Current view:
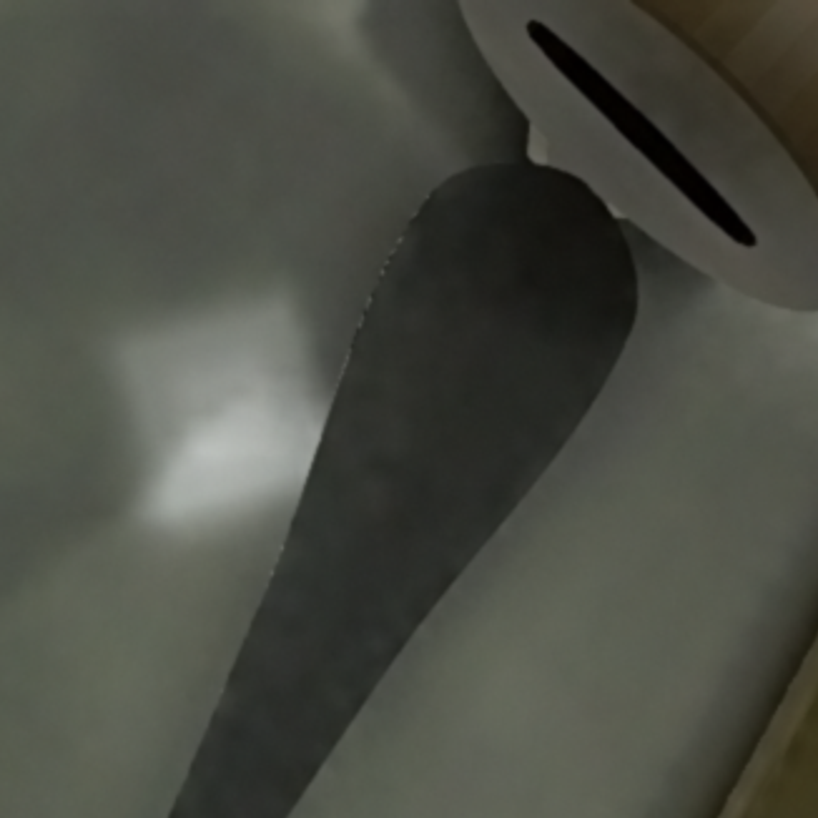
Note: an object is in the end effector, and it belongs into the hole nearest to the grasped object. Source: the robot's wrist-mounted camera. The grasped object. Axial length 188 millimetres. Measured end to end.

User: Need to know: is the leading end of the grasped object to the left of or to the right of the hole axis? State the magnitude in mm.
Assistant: left, 1.6 mm
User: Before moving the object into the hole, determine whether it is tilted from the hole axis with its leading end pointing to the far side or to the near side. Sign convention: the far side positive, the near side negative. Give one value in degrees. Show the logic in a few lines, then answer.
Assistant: If it were straight, the object would be seen about 74° from end-on
It's seen about 61° from end-on
Its back end leans 74 - 61 = 13° to the near side, so its leading end points to the far side
Answer: 13
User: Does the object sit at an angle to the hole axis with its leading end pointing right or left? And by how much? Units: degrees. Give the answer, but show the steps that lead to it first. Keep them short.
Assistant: Leading end at [575, 181]
50 mm back along its center line: [311, 658]
If it were straight, that would be at [196, 592]
The difference has a component of 125.2 px right
At about 11.58 px/mm, that's 125.2 / 11.58 = 10.8 mm
Its back end leans asin(10.8 / 50) = 12° that way, so its leading end points left
Answer: left, 12°
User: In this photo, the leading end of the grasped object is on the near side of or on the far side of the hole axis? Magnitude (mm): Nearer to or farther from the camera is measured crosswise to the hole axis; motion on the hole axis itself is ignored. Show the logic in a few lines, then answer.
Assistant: Leading end at [575, 181], hole at [642, 134]
Gap along the axis ≈ 5.1 mm
Pushed straight in, it lands at [613, 140]
Its miss has a component of 23.8 px to the far side
Scale that way ≈ 3.62 px/mm
Offset = 23.8 / 3.62 = 6.6 mm
Answer: far side, 6.6 mm
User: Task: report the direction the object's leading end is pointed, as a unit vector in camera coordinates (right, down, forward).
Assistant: [0.48, -0.85, 0.24]
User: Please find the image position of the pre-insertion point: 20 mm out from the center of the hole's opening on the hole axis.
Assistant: [485, 305]
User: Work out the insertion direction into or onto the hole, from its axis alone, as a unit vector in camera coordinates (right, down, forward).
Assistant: [0.68, -0.73, 0.00]
